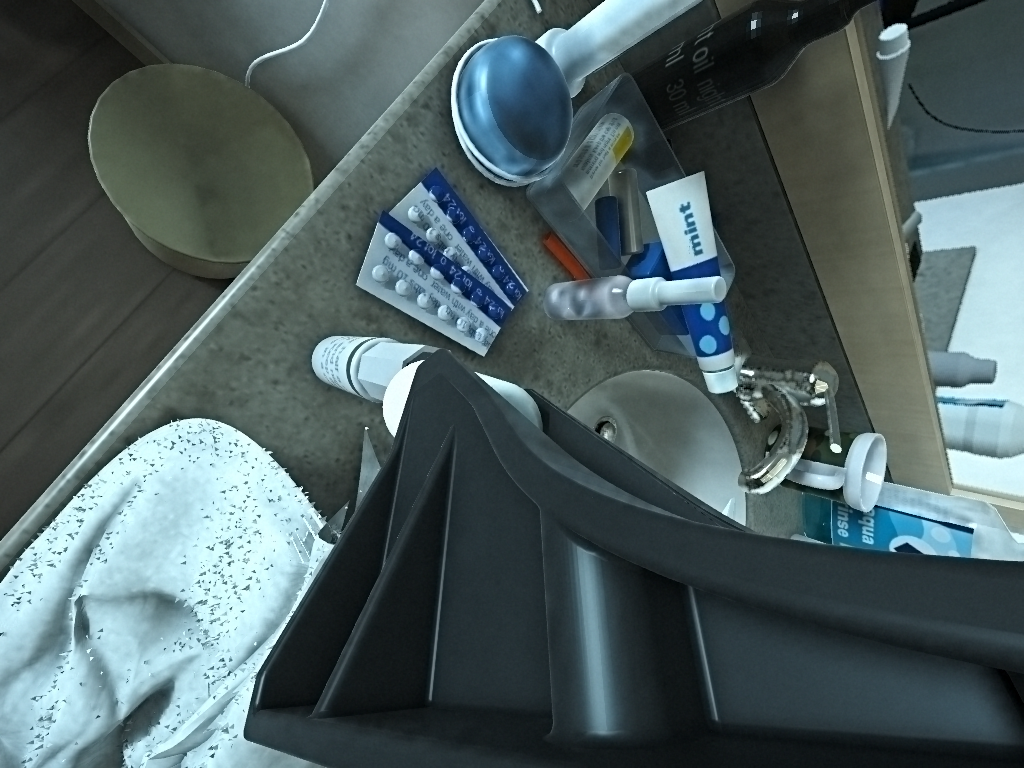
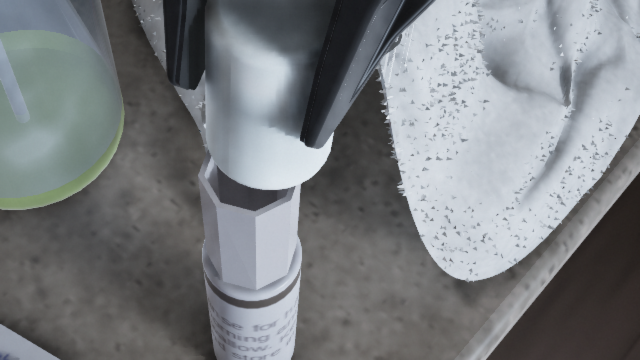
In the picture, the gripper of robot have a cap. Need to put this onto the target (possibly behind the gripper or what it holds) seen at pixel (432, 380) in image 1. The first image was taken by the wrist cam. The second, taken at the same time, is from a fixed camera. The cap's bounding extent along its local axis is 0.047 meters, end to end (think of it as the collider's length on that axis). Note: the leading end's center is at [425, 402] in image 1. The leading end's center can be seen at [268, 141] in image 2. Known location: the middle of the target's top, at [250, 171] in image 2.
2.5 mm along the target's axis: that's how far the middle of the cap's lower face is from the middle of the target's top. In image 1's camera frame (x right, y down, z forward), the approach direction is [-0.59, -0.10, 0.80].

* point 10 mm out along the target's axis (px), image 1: [445, 383]
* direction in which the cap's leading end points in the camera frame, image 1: [-0.56, -0.18, 0.81]
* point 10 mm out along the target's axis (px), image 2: [249, 149]
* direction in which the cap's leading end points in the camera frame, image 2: [-0.09, 0.55, 0.83]
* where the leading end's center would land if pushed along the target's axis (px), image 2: [268, 147]
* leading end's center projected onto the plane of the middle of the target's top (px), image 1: [421, 401]

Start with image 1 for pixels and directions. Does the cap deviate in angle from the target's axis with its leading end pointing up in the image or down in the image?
up

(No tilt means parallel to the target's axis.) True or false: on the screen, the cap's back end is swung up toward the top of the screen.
False

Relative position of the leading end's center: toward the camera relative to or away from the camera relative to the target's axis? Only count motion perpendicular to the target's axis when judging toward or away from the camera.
toward

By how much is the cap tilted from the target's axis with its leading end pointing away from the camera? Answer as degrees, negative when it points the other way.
+1

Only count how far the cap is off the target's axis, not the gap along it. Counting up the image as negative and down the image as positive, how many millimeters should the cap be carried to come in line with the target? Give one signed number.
-8 mm

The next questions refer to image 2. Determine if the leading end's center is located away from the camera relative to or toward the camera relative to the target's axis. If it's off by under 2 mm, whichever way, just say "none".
away

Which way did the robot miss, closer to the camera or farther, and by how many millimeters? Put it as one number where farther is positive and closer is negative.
+7 mm
